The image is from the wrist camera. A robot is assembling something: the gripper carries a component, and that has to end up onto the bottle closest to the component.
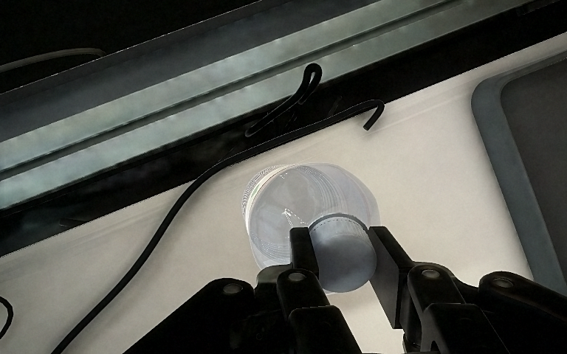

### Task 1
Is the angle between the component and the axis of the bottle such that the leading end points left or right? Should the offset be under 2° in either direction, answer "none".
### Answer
right

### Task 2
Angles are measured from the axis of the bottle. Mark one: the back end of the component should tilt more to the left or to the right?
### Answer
right

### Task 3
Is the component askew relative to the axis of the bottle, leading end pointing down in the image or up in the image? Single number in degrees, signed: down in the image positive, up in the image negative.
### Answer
-20

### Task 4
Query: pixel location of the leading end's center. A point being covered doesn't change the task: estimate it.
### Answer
(335, 242)

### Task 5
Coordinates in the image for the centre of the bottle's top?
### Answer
(332, 240)

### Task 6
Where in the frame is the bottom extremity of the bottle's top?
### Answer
(332, 269)

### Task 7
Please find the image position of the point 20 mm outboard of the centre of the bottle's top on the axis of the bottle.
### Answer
(345, 249)

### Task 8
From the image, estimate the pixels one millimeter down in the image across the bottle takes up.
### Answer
2.4

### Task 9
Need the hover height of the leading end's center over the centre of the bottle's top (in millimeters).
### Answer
6 mm

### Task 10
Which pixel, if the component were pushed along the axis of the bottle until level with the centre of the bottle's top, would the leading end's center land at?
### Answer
(332, 240)
